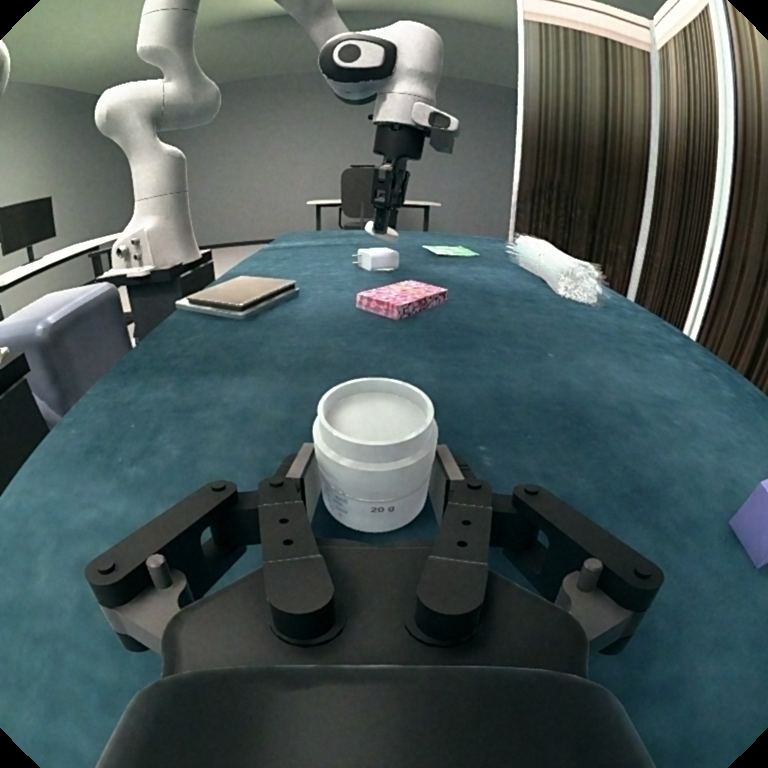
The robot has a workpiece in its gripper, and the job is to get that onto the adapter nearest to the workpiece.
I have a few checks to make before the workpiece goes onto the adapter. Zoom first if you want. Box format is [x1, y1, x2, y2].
[320, 180, 420, 280]
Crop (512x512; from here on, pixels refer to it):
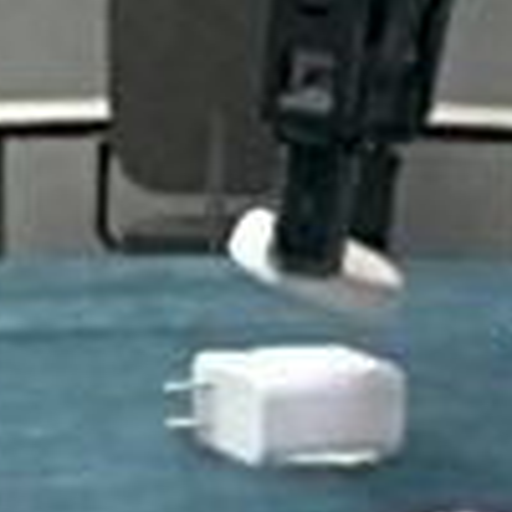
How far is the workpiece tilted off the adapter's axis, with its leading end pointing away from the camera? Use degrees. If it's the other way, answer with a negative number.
7
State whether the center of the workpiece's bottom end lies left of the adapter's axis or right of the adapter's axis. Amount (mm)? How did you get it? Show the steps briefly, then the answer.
Leading end at (311, 281), adapter at (297, 360)
Gap along the axis ≈ 26.4 mm
Pushed straight on, it lands at (309, 363)
Its miss has a component of 11.4 px right
Scale that way ≈ 3.16 px/mm
Offset = 11.4 / 3.16 = 3.6 mm
Answer: Right, 3.6 mm
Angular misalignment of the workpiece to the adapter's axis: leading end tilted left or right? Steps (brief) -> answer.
Leading end at (311, 281)
10 mm back along its center line: (324, 254)
If it were straight, that would be at (311, 250)
The difference has a component of 12.4 px right
At about 3.23 px/mm, that's 12.4 / 3.23 = 3.8 mm
Its tail end leans asin(3.8 / 10) = 22° that way, so its leading end points left
Answer: Left
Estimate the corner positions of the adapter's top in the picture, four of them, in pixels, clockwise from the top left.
(195, 355), (335, 345), (403, 366), (256, 376)
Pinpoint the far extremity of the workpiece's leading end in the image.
(315, 262)
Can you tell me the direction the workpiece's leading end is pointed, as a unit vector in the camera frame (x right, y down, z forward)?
[-0.41, 0.72, 0.57]
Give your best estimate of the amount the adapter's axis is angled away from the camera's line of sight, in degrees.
80°
